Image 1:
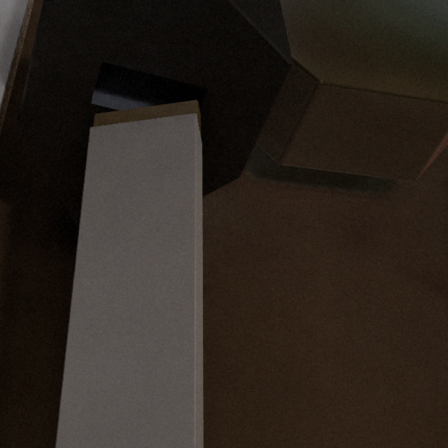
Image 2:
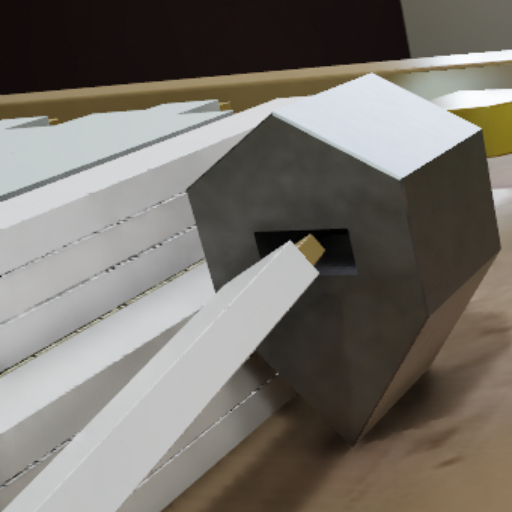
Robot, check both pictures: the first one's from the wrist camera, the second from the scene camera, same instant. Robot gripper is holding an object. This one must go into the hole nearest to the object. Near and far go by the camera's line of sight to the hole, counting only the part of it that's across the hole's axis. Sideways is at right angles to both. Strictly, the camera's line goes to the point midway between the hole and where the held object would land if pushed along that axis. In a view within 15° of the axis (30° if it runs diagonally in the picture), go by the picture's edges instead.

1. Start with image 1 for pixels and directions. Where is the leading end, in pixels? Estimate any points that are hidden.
(147, 114)
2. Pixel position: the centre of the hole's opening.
(148, 95)
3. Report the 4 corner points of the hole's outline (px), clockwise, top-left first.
(102, 61), (208, 88), (192, 128), (90, 103)
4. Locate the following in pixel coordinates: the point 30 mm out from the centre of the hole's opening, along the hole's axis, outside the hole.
(145, 175)
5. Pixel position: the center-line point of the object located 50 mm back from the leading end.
(137, 301)
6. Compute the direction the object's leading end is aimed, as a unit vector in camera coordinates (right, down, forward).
[0.09, -0.80, 0.59]
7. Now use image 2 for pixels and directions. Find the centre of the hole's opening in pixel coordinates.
(305, 253)
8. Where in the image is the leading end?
(285, 264)
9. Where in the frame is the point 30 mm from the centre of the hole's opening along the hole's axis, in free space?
(229, 302)
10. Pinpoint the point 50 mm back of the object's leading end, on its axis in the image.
(160, 400)
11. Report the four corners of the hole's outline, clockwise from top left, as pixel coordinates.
(253, 231), (347, 228), (357, 274), (265, 276)
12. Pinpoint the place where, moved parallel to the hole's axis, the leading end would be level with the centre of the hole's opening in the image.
(304, 252)
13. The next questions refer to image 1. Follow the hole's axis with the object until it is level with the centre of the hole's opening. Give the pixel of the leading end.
(147, 94)
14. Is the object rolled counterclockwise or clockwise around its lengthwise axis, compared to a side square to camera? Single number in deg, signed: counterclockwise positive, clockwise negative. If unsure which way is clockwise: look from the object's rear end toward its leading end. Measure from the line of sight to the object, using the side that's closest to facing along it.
13
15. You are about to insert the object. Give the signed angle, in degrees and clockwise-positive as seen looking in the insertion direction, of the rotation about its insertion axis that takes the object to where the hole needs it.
+27°
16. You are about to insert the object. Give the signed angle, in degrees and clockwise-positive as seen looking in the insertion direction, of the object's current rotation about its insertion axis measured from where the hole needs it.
-27°
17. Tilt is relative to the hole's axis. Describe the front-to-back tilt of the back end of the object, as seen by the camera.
Leaning away from the camera
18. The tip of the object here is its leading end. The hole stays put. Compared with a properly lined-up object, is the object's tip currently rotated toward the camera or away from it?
The tip is rotated 10° toward the camera.
